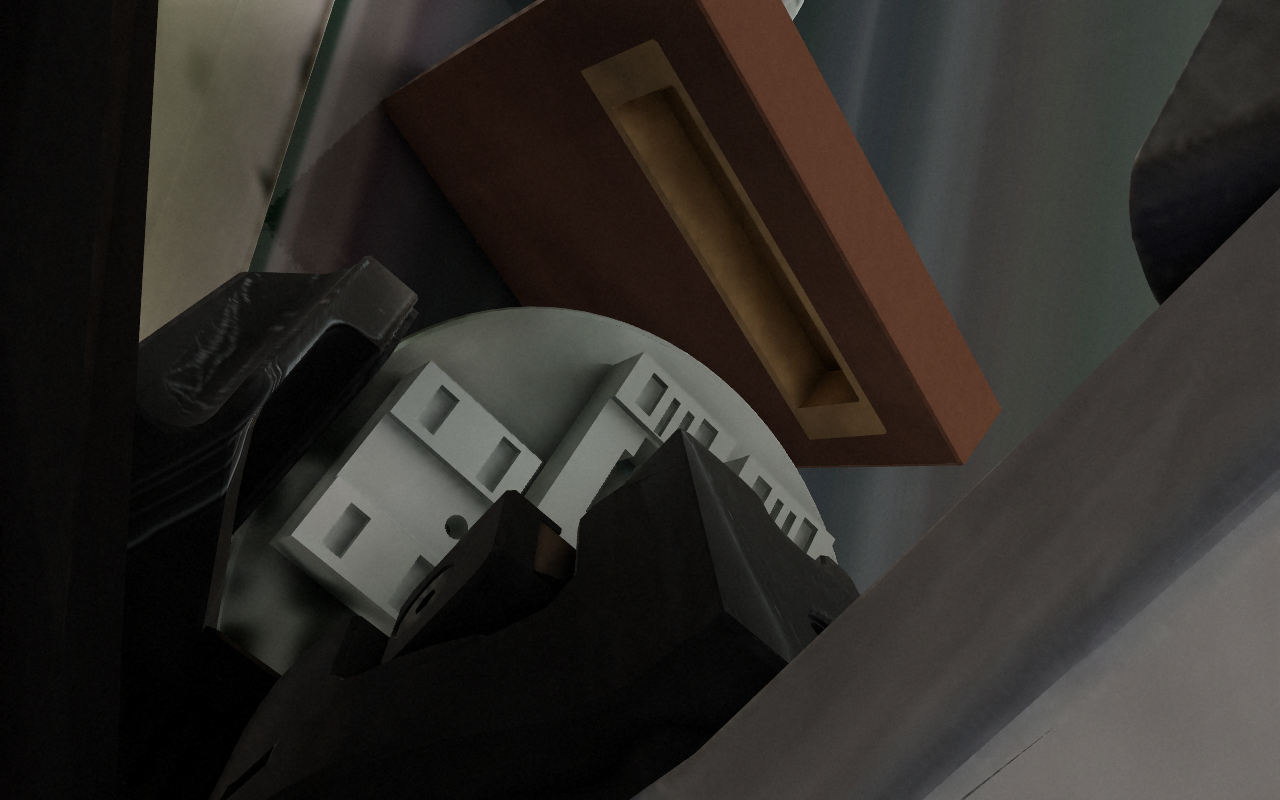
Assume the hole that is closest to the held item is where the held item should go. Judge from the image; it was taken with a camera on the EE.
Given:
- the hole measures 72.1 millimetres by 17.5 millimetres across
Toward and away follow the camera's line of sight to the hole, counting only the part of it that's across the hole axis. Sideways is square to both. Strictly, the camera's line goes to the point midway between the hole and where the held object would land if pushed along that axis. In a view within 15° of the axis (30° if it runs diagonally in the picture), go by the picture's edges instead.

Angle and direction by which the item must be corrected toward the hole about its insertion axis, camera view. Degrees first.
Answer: 8° clockwise
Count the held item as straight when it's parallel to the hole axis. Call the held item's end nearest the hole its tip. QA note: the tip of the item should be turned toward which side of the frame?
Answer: Right
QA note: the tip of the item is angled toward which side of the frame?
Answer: Left
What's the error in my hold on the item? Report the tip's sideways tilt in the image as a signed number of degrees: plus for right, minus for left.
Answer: -9°
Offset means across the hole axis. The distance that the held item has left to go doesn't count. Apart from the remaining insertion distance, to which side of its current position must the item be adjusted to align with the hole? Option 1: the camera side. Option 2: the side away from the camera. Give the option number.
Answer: 2
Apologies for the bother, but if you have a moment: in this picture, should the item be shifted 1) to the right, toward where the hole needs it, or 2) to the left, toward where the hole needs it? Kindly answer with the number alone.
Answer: 2
